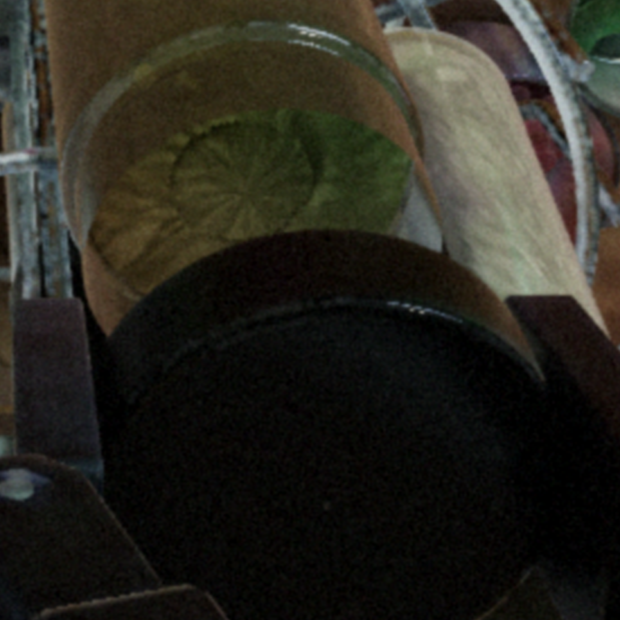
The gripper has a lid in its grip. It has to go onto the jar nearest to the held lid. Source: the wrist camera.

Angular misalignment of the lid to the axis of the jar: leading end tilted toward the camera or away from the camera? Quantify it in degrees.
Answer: 7° away

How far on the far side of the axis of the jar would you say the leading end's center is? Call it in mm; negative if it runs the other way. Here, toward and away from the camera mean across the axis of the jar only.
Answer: 0
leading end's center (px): (304, 424)
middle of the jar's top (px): (245, 193)
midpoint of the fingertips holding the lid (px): (284, 378)
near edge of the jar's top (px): (211, 60)
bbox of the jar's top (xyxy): [87, 57, 405, 314]
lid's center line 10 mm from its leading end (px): (321, 488)
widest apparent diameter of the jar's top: 323 px
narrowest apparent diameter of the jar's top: 254 px
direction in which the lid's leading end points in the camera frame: [0.00, -0.53, 0.85]
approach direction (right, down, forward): [-0.03, -0.62, 0.79]
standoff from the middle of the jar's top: 39 mm
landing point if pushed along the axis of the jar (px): (246, 195)
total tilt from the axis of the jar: 7°
